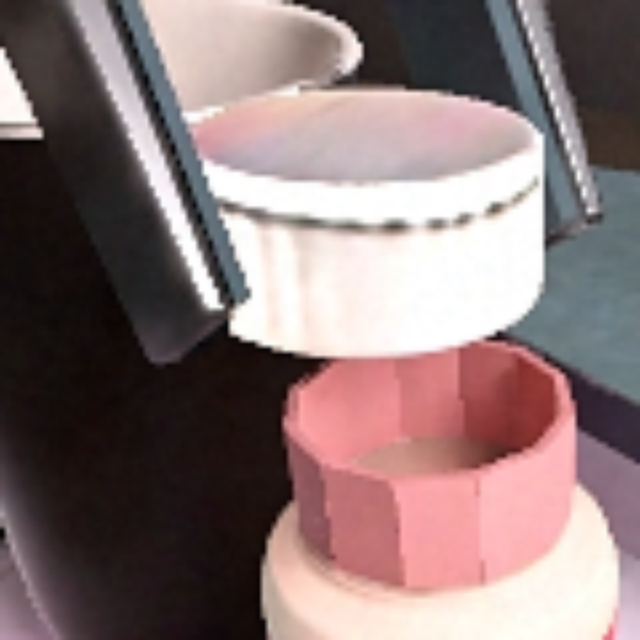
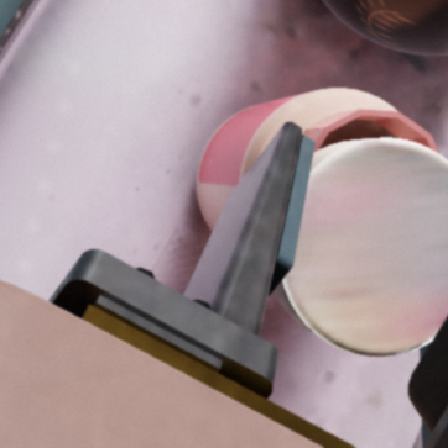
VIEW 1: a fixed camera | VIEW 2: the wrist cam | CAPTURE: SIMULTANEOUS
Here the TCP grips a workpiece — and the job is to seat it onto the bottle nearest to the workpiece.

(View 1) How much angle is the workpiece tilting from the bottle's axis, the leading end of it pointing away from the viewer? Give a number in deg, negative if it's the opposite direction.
-2
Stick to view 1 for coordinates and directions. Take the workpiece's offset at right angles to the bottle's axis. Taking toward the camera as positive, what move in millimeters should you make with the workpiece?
11 mm
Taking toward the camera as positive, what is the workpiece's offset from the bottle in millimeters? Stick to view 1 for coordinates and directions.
-11 mm
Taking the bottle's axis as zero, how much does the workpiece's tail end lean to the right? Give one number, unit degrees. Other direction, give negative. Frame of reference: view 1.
+1
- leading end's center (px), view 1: [376, 288]
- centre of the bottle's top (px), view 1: [429, 401]
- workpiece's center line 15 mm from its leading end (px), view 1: [366, 166]
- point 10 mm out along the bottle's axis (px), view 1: [424, 326]
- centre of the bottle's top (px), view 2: [376, 188]
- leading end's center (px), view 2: [359, 238]
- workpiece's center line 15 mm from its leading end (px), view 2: [382, 244]
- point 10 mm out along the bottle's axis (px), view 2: [392, 189]
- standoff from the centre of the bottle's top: 10 mm
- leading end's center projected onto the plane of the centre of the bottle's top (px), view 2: [344, 235]
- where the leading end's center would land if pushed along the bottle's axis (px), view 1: [383, 359]
